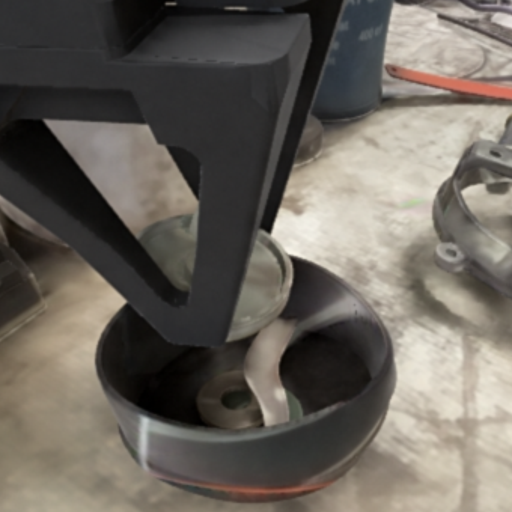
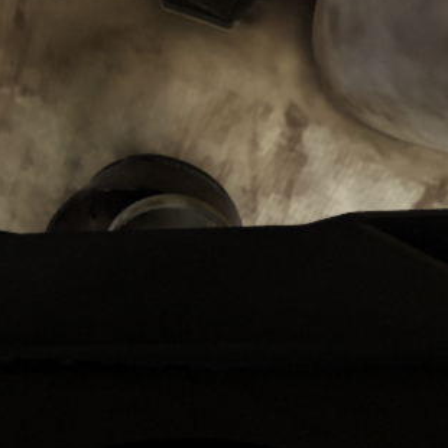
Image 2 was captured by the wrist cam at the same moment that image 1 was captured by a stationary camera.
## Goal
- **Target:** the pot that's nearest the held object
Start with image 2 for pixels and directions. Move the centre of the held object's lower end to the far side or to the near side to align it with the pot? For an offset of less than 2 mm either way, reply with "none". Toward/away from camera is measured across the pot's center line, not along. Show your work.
Image 2: leading end at (169, 255), pot at (135, 286)
Image 1: leading end at (209, 283), pot at (247, 333)
Let g be the gap along the axis, d the offset away from image 2's camera, and s the offset to the right in image 2
s ≈ 10.1 mm
In image 2 it looks -11.5 mm out along the axis: 0.49 g + 0.87 d - 0.07 s = -11.5
In image 1 it looks 14.3 mm out along the axis: 0.74 g - 0.33 d + 0.59 s = 14.3
Solving: g = 4.6 mm, d = -15.0 mm
Answer: Far side

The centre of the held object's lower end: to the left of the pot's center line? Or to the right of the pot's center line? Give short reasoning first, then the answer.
Leading end at (169, 255), pot at (135, 286)
Gap along the axis ≈ 4.6 mm
Pushed straight in, it lands at (169, 249)
Its miss has a component of 29.7 px right
Scale that way ≈ 2.93 px/mm
Offset = 29.7 / 2.93 = 10.1 mm
Answer: Right

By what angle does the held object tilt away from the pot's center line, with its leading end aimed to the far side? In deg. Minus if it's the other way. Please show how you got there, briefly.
If it were straight, the held object would be seen about 24° from end-on
It's seen about 34° from end-on
Its rear end leans 34 - 24 = 10° to the far side, so its leading end points to the near side
Answer: -10

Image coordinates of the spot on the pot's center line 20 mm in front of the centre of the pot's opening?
(128, 320)

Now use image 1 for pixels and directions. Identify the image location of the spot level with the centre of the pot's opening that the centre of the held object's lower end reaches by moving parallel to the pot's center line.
(212, 296)
